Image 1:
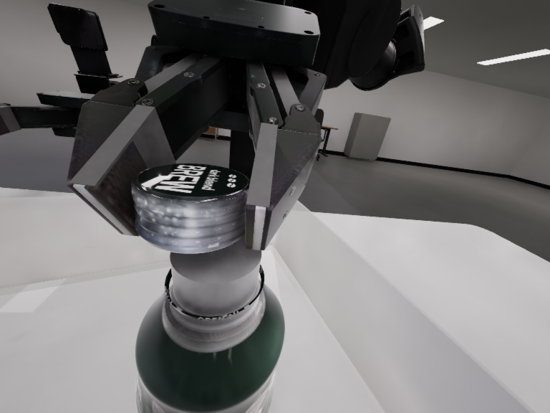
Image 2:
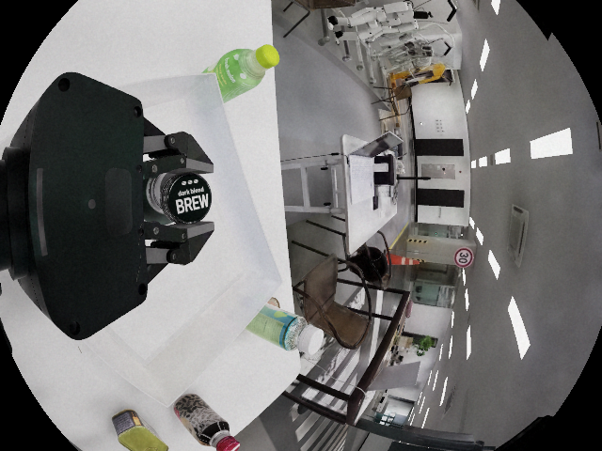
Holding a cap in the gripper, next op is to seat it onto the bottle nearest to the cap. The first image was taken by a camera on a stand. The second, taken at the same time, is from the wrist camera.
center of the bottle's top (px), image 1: (218, 249)
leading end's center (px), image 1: (198, 223)
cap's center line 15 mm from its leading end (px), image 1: (198, 185)
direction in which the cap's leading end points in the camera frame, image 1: [-0.14, 0.90, 0.42]
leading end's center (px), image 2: (181, 198)
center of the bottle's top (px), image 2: (178, 188)
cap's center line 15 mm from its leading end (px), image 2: (189, 198)
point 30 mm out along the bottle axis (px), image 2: (195, 186)
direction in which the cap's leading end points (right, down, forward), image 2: [-0.81, -0.08, 0.58]
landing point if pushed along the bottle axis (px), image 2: (177, 198)
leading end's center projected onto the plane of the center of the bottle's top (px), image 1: (199, 244)
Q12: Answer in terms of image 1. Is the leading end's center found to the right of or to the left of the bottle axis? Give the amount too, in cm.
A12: left, 0.7 cm
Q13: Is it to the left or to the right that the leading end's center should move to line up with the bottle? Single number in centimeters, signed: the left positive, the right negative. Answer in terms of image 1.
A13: -0.7
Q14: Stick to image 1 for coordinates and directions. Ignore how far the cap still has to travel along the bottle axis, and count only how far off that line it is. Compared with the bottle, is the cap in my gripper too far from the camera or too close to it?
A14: It's too far from the camera.
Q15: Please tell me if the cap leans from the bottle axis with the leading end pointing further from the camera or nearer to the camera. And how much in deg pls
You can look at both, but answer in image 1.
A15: nearer, 1°
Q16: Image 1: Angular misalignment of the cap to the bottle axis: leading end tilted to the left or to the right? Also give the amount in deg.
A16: 0°
